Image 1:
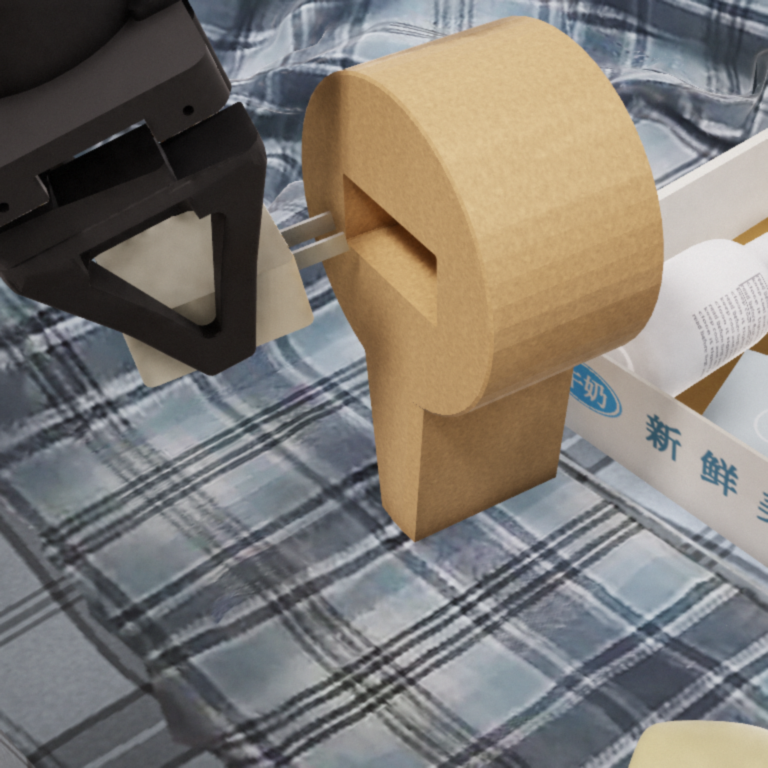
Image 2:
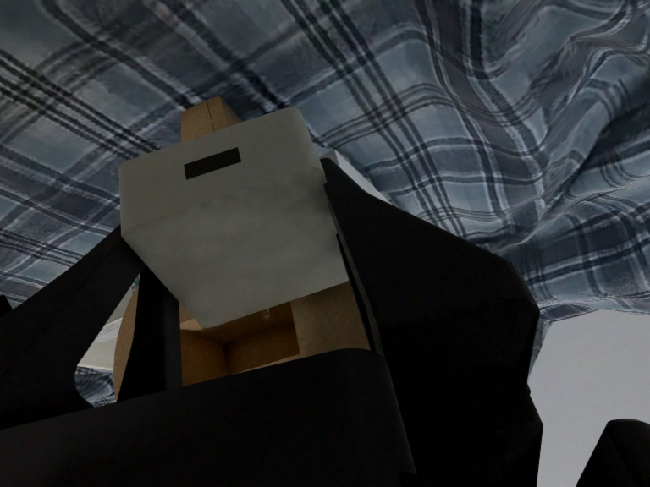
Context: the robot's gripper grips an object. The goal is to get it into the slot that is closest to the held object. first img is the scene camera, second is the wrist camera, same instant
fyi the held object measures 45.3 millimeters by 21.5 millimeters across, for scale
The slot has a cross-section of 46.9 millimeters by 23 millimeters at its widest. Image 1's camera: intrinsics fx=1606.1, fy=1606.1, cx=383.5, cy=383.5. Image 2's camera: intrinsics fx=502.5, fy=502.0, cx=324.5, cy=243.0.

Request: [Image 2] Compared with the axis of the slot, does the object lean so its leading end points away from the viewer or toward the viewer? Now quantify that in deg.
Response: 2.6 degrees away
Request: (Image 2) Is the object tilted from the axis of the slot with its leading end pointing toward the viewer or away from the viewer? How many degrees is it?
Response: 2.6 degrees away
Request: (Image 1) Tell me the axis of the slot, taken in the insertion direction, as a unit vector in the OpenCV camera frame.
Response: [0.85, -0.35, 0.39]
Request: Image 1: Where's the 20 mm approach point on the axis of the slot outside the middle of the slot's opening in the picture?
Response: (324, 273)
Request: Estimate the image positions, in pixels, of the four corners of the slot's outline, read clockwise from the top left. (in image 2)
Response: (168, 327), (287, 287), (300, 353), (174, 392)
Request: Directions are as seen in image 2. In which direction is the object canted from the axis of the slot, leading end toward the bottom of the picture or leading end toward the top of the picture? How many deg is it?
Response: 15.9 degrees down
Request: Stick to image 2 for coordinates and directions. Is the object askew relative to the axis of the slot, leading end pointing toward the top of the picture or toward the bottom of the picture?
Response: down
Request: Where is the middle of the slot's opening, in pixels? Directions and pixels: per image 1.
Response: (388, 248)
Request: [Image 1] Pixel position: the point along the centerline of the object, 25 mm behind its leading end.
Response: (255, 263)
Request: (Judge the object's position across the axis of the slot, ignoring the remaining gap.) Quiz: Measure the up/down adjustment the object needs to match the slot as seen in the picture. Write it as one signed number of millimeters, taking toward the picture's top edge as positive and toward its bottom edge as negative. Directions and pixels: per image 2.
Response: -18.5 mm
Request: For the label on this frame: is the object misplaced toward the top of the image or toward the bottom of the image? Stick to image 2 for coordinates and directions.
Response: Top
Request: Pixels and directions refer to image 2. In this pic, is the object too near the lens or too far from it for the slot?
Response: Too near
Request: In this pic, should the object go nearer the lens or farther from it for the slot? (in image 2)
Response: Farther
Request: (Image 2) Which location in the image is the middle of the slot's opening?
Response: (230, 339)
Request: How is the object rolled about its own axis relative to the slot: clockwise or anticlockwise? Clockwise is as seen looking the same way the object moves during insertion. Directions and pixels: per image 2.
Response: anticlockwise
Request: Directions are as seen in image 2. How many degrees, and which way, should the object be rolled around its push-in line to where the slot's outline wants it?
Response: 6.4° clockwise.
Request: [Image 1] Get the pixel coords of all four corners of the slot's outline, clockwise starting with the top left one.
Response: (342, 172), (436, 256), (436, 328), (346, 242)
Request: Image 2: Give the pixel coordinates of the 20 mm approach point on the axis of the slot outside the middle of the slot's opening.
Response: (197, 328)
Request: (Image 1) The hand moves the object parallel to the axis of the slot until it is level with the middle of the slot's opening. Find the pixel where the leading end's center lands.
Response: (347, 227)
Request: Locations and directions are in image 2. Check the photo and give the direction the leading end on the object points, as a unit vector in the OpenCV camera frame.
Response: [0.18, 0.56, 0.81]
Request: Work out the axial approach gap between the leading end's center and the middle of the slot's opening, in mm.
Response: 2.5
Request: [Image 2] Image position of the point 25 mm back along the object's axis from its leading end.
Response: (263, 260)
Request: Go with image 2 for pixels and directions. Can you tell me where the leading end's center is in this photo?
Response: (284, 301)
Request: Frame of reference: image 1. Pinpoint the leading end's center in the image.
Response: (339, 230)
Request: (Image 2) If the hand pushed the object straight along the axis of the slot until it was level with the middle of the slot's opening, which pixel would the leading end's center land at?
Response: (287, 303)
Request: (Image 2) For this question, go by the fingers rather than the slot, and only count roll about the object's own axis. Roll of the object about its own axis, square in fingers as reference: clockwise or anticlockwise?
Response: anticlockwise
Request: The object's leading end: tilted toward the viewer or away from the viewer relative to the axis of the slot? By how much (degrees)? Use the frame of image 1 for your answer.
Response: 16.1 degrees toward
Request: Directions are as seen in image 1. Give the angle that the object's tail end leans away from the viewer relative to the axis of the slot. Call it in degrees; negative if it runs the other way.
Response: 16.1
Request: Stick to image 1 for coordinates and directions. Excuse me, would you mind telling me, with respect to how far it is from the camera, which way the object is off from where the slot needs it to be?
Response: Too far from the camera
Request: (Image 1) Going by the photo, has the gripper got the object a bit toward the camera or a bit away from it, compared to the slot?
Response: A bit away from the camera, 21.1 mm.
